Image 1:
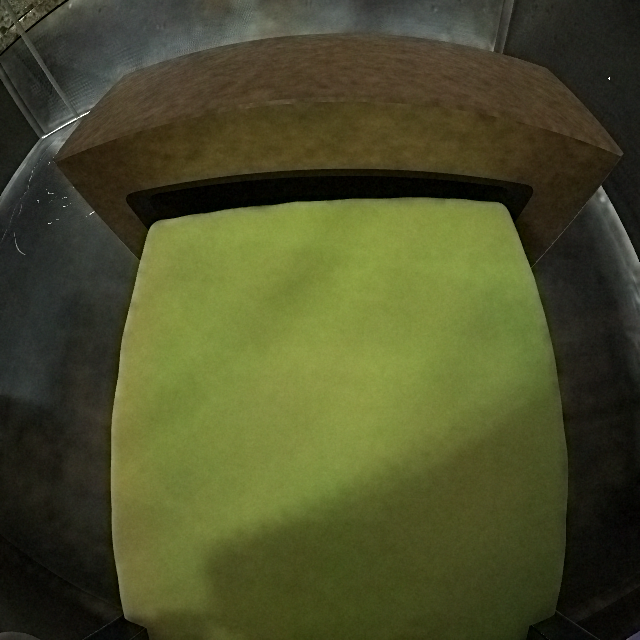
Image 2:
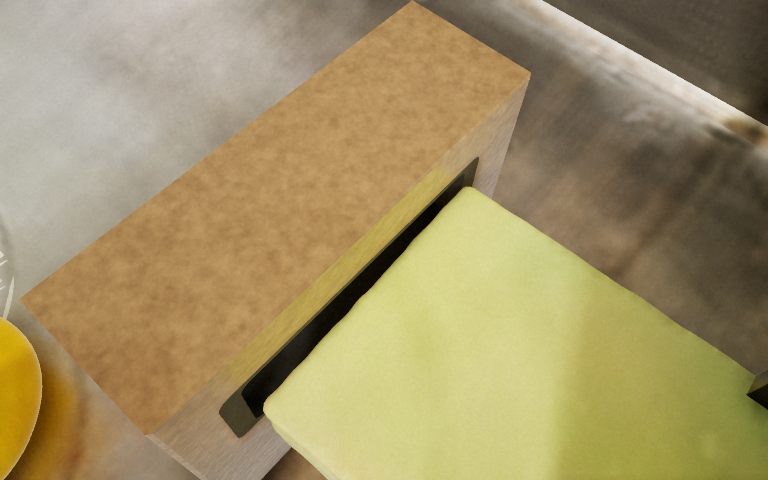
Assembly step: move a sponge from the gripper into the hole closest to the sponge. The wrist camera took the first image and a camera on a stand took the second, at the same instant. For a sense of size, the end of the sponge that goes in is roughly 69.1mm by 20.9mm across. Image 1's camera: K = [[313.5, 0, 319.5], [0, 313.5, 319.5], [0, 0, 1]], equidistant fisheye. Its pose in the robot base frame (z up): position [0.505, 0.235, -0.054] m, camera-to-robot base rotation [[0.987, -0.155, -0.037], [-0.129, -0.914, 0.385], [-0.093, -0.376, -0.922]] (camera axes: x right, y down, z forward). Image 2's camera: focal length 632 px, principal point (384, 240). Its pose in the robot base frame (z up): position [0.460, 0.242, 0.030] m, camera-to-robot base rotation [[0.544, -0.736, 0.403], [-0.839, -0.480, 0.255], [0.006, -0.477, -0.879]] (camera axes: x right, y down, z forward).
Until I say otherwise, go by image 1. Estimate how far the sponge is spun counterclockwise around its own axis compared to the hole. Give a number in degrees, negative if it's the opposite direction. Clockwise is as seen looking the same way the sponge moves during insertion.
1
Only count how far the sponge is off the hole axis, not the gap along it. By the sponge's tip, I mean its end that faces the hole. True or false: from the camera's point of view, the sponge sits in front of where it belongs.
False
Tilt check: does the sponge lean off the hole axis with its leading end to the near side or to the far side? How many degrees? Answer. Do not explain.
0°
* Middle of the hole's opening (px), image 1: (327, 217)
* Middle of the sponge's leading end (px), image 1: (327, 229)
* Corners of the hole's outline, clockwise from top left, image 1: (145, 195), (512, 188), (474, 252), (186, 255)
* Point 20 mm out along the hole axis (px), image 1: (326, 309)
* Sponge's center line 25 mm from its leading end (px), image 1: (332, 353)
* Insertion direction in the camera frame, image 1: [0.02, -0.93, 0.38]
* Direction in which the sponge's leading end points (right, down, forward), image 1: [-0.02, -0.93, 0.37]
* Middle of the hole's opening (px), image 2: (364, 291)
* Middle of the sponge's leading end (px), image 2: (370, 299)
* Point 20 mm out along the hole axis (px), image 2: (432, 348)
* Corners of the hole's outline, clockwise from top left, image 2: (239, 391), (465, 170), (454, 220), (256, 420)
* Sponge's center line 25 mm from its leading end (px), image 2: (459, 368)
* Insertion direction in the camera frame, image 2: [-0.75, -0.58, 0.31]
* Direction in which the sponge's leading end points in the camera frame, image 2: [-0.77, -0.57, 0.29]
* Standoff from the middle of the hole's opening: 0.20 cm
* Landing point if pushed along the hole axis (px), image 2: (364, 294)
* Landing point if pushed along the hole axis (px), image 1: (327, 222)
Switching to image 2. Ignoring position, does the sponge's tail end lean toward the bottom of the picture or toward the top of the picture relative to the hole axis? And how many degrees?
Up, 2°
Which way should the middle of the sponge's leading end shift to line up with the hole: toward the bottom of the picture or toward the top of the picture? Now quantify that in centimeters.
Up, 0.05 cm
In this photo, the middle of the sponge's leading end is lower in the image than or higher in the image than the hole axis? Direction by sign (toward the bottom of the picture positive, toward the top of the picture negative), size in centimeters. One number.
0.05
